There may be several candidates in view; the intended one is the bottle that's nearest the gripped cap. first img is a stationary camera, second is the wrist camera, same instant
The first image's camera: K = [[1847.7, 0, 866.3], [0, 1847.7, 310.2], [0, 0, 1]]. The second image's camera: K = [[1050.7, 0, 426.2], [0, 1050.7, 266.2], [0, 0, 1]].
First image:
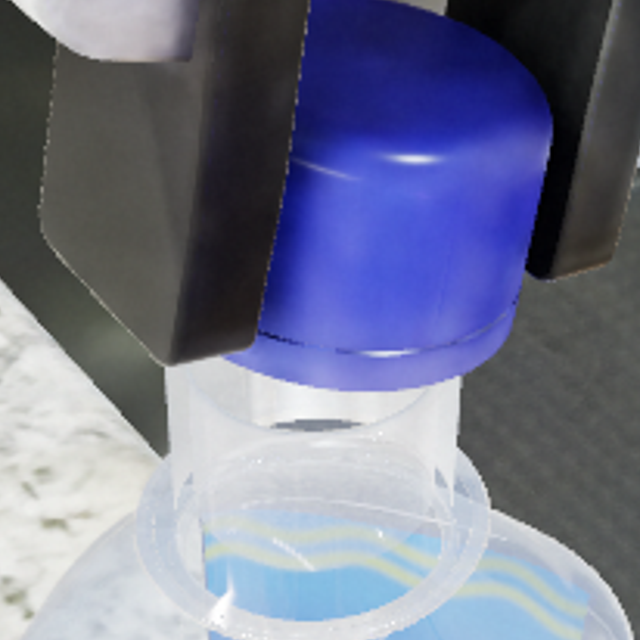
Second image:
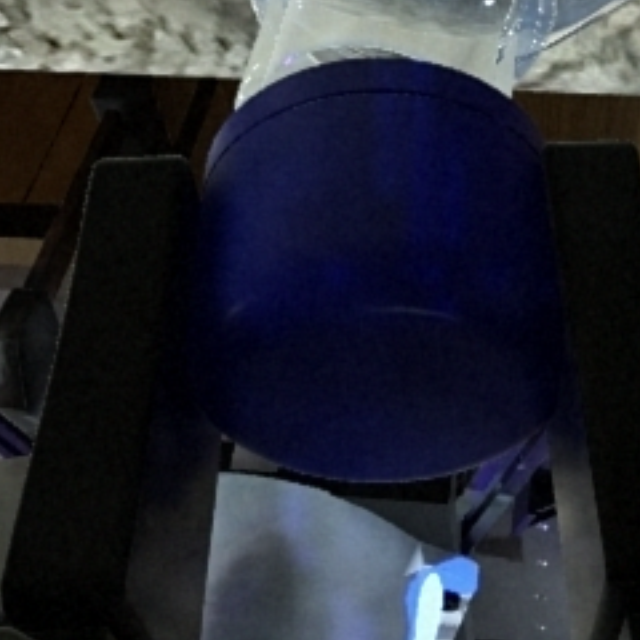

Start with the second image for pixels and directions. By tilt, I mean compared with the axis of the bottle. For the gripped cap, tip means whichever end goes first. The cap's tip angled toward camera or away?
away
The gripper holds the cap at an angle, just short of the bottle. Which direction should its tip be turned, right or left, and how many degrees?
Right, 8.6 degrees
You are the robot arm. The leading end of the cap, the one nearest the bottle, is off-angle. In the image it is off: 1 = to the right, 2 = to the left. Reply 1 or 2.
2
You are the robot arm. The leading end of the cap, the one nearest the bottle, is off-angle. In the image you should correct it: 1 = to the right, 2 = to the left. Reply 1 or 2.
1
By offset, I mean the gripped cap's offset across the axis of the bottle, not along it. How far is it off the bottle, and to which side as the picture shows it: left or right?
2 mm to the right
